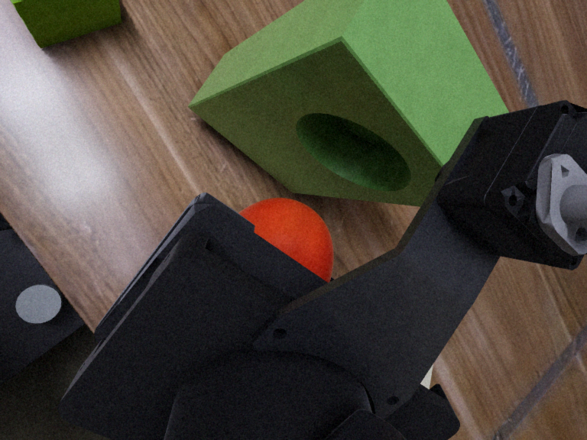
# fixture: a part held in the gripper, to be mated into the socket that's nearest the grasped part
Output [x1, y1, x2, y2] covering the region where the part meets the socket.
[190, 70, 460, 340]
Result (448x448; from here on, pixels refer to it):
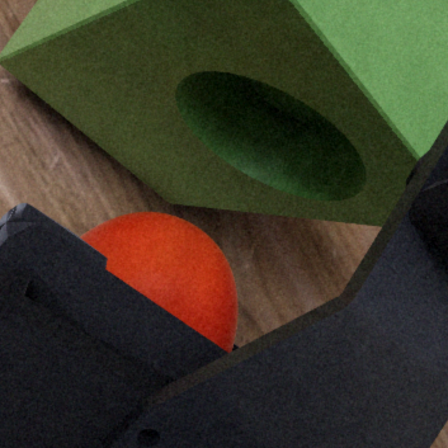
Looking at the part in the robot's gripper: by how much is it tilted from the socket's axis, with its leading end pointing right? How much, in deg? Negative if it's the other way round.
0
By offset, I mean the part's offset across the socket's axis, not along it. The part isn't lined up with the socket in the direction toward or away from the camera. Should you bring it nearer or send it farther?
Nearer
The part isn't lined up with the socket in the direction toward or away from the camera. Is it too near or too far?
Too far
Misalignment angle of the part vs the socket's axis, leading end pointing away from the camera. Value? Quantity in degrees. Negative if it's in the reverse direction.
-1
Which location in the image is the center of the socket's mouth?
(266, 142)
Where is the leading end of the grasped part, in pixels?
(190, 226)
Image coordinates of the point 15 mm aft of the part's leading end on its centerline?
(166, 267)
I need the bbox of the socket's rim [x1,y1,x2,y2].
[175, 71, 366, 200]
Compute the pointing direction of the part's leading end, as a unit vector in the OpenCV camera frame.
[0.49, -0.85, 0.18]
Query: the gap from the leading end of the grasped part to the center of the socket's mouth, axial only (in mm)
32
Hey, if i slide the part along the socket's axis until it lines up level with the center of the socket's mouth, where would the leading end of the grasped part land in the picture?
(238, 143)
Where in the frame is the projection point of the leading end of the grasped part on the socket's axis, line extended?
(215, 230)
